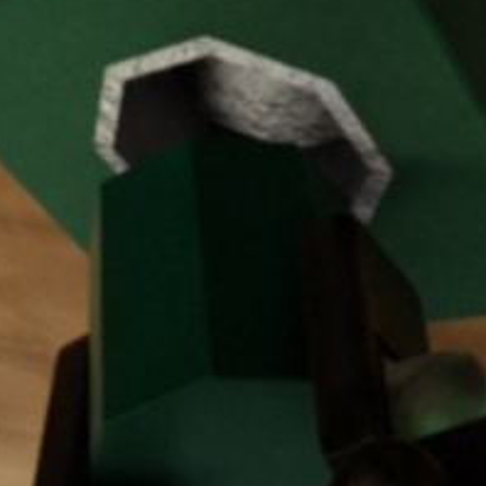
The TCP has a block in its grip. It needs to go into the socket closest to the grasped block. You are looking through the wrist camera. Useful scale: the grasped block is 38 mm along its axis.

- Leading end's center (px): (217, 221)
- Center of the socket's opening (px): (236, 158)
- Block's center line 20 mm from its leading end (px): (230, 335)
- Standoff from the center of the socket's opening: 9 mm
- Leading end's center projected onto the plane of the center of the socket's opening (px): (234, 178)
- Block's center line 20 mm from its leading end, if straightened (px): (175, 331)

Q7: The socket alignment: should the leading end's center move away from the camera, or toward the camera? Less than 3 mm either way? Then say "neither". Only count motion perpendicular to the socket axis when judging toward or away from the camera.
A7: Toward

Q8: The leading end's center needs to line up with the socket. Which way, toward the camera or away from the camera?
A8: Toward

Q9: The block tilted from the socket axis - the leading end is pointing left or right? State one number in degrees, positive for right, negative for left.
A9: -21
